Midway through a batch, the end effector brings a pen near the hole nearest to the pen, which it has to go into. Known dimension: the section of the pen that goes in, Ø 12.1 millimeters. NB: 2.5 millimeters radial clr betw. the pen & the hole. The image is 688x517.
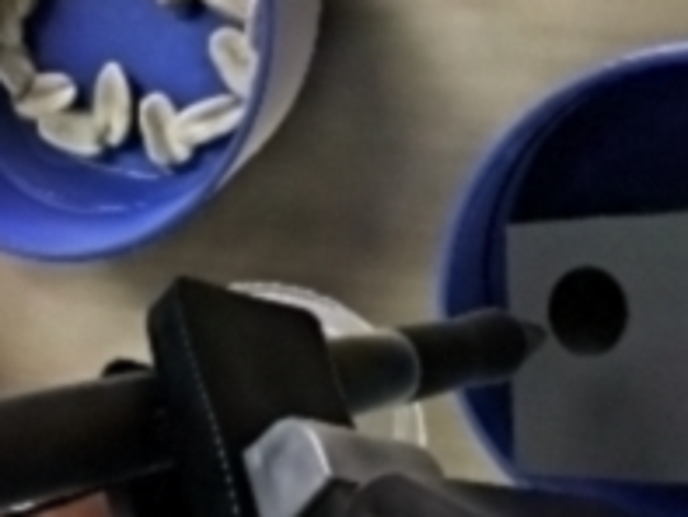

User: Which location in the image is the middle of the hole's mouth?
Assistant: [586, 311]
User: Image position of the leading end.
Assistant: [541, 335]
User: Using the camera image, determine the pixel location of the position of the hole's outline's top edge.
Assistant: [583, 266]
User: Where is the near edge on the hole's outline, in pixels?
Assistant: [627, 309]
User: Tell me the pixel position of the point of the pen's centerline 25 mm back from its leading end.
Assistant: [465, 351]
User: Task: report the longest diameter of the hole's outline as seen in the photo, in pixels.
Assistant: 91 px
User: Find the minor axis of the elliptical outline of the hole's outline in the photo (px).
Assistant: 79 px
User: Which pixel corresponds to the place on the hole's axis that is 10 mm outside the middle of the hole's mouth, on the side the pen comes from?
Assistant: [559, 313]
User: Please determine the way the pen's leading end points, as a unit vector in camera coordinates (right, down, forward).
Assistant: [0.49, -0.15, 0.86]
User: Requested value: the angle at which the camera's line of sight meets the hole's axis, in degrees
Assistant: 30°
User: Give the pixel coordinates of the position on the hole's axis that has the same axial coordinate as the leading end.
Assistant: [535, 314]
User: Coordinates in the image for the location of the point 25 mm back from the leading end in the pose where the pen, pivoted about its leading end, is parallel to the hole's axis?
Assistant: [457, 342]
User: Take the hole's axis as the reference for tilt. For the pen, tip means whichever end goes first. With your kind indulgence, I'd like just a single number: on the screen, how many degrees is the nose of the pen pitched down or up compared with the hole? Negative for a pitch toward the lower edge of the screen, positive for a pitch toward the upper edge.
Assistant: +3°
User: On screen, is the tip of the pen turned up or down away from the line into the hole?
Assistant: up
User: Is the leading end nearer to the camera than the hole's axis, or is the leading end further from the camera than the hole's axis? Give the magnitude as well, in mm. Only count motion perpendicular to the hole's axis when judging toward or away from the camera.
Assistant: nearer, 0.9 mm
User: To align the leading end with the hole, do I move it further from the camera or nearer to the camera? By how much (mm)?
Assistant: further, 0.9 mm
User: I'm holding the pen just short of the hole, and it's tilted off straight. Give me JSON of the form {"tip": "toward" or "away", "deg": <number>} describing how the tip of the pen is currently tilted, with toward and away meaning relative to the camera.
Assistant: {"tip": "away", "deg": 3}
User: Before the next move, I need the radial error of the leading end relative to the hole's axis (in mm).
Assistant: 3.8 mm
